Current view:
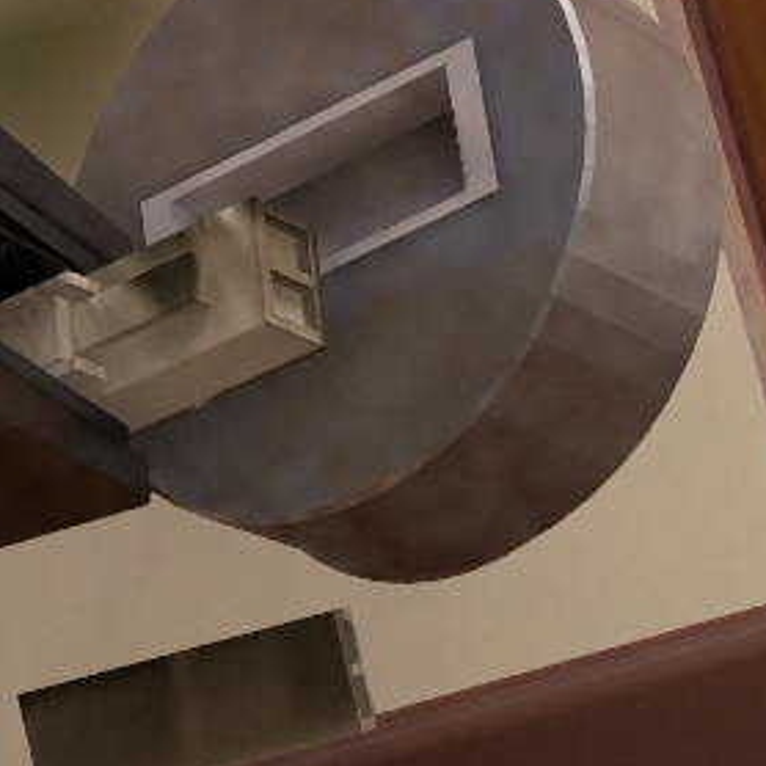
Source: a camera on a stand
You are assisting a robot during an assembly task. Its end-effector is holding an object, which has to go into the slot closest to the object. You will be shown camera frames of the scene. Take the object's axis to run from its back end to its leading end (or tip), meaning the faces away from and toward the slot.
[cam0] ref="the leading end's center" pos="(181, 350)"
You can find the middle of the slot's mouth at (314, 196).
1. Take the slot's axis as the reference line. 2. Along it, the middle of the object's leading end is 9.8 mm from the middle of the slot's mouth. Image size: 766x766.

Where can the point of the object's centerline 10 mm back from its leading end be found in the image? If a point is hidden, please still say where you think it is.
(94, 315)
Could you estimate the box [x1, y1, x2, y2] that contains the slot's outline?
[169, 63, 466, 327]
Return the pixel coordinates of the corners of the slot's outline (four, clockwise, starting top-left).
(169, 201), (445, 63), (466, 190), (184, 327)
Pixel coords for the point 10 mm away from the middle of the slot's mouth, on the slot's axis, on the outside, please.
(235, 158)
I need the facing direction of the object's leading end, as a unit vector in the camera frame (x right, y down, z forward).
[0.46, 0.34, 0.82]
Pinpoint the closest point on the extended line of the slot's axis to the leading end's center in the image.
(236, 159)
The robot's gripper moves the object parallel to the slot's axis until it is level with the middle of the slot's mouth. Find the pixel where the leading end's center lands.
(261, 382)
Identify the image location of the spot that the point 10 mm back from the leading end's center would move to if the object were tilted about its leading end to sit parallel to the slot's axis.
(94, 316)
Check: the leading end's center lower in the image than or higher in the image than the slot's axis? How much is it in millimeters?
16 mm lower
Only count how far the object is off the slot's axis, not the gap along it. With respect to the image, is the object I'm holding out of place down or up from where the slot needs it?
down
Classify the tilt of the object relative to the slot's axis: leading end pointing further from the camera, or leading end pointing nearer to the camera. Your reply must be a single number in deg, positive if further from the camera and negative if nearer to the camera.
0
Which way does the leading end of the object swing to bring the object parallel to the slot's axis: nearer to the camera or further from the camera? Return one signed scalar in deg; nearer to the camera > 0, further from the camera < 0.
0
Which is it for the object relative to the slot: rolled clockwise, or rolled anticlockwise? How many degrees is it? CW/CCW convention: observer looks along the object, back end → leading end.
1° clockwise
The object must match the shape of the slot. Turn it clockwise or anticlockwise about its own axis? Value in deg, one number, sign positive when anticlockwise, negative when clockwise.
1
